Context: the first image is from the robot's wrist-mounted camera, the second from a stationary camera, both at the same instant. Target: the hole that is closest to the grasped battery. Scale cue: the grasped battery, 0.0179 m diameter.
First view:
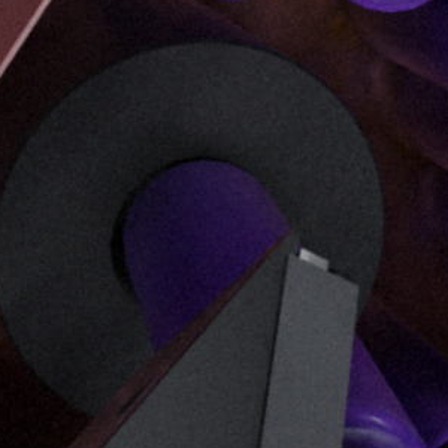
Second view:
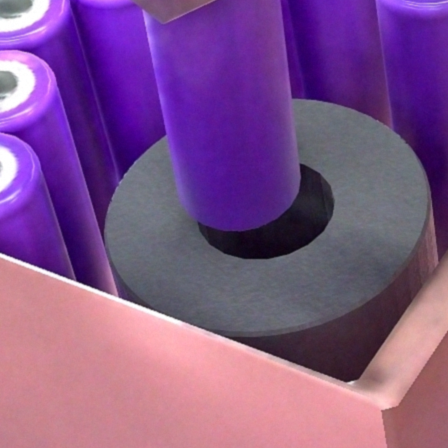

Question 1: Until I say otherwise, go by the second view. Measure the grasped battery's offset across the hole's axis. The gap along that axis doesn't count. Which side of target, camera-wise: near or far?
Near.
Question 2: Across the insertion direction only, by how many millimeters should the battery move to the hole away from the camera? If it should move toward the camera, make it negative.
+0.9 mm
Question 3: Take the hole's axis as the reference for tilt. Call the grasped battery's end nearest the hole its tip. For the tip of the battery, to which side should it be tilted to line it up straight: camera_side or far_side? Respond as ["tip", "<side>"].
["tip", "camera_side"]
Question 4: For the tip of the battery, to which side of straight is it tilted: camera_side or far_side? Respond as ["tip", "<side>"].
["tip", "far_side"]
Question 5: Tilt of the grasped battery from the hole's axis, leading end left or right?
left
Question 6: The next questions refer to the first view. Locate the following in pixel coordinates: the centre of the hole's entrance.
(196, 240)
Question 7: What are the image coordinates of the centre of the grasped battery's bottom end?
(200, 232)
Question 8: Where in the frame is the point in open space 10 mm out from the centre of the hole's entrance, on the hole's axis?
(218, 267)
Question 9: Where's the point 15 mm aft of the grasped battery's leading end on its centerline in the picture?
(222, 281)
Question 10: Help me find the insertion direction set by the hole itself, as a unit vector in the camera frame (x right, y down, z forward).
[-0.32, -0.15, 0.94]
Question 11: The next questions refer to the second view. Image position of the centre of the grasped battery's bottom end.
(239, 186)
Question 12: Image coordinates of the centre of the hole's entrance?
(265, 208)
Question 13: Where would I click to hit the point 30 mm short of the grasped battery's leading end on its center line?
(217, 43)
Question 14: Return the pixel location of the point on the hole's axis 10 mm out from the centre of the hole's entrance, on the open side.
(255, 160)
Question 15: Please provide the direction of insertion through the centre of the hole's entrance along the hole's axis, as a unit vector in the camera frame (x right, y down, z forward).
[0.16, 0.70, 0.70]
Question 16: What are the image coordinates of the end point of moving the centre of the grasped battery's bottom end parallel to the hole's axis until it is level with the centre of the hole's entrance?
(245, 216)
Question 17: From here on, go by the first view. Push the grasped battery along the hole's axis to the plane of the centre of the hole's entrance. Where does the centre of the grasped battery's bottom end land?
(186, 217)
